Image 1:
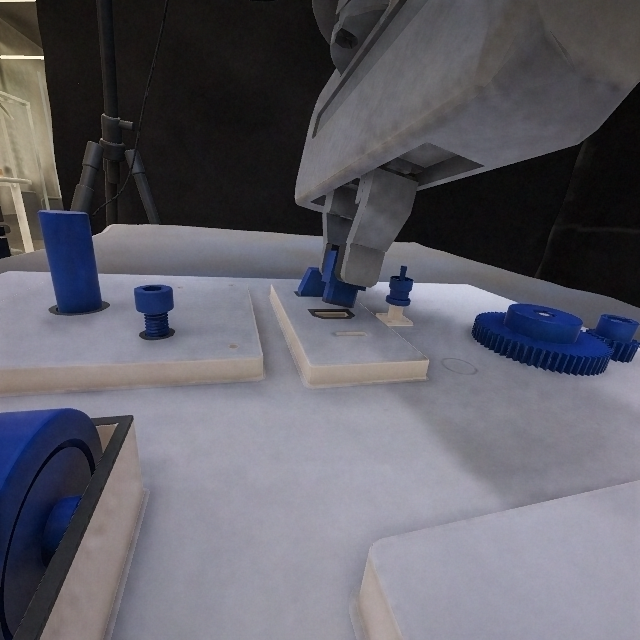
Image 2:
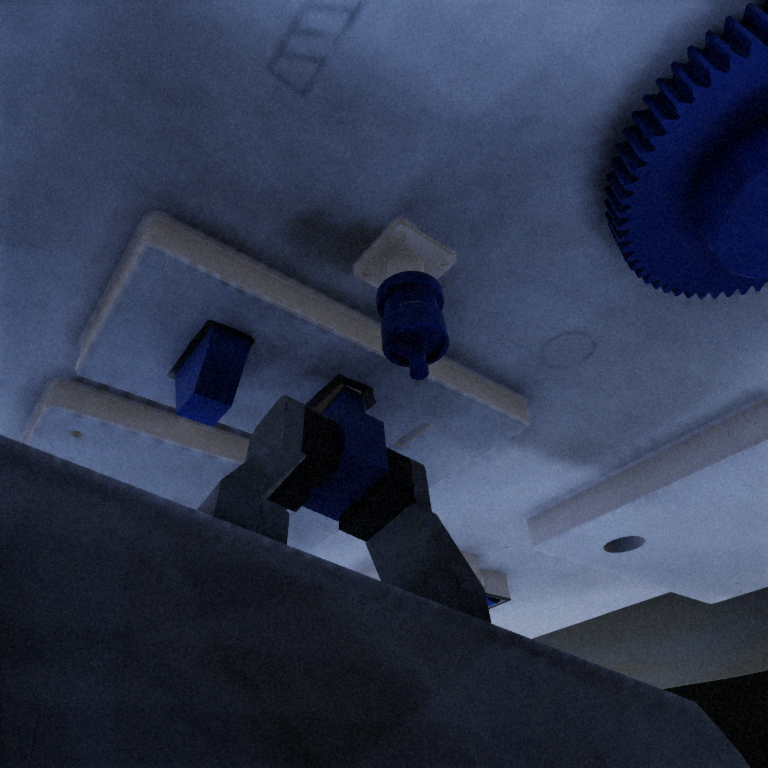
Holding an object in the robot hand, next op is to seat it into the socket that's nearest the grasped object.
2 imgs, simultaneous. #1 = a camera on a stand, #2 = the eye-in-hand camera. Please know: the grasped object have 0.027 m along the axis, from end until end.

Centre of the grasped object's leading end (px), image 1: (338, 304)
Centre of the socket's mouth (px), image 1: (332, 313)
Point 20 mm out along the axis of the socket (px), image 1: (336, 276)
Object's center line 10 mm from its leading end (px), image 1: (342, 286)
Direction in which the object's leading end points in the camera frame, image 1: [-0.23, 0.96, 0.17]
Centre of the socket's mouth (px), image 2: (337, 406)
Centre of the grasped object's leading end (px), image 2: (339, 411)
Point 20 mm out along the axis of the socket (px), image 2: (338, 469)
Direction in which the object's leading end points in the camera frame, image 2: [-0.07, -0.61, 0.79]
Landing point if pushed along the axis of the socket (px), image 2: (339, 398)
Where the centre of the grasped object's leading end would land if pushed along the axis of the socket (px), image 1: (337, 312)

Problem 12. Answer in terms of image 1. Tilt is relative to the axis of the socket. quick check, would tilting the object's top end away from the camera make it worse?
yes

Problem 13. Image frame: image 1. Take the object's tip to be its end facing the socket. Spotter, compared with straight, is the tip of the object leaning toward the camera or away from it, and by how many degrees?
Toward the camera, 11°

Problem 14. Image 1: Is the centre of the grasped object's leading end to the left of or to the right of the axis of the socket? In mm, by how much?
2.4 mm right

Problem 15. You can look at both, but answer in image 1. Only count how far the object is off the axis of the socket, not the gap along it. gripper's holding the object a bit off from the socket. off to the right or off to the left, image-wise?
to the right

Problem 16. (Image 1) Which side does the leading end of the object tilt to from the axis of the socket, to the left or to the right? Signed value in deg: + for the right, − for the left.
-7

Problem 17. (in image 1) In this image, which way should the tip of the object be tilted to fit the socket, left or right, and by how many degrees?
Right, 7 degrees

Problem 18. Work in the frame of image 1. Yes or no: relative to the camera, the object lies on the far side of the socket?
Yes

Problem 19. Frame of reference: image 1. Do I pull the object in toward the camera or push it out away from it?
Pull it in toward the camera, 2.6 mm.
